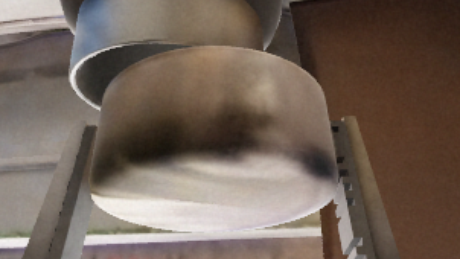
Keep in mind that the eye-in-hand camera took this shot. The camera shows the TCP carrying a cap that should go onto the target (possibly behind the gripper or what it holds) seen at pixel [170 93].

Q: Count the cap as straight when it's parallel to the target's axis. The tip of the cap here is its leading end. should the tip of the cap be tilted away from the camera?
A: no
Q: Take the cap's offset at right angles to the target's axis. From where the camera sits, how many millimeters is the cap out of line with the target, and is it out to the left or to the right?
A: 14 mm, to the right
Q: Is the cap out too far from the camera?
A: Yes
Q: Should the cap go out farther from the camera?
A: No
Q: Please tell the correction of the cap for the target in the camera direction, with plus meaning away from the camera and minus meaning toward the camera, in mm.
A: -2 mm
